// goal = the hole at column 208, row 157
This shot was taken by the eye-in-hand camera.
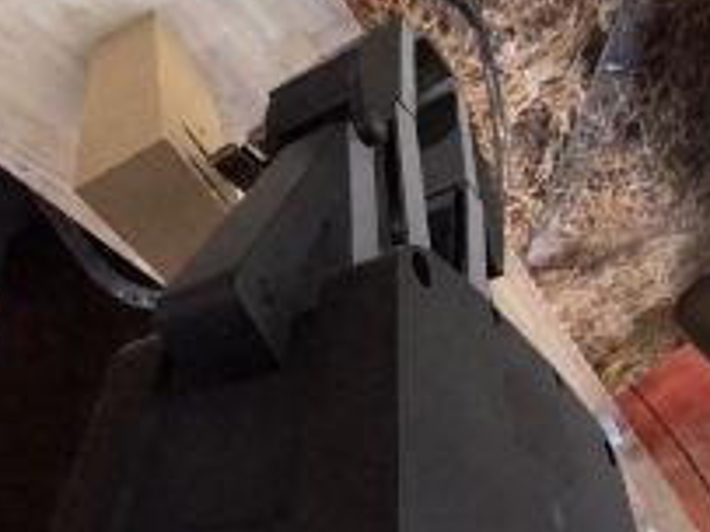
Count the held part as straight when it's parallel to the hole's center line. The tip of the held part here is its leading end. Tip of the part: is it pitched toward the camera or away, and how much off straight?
Away, 21.4°
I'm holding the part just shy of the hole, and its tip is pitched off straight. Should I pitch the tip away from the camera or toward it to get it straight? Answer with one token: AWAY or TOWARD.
TOWARD
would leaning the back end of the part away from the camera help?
yes
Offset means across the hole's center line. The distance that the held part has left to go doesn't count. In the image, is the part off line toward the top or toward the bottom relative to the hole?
Toward the bottom
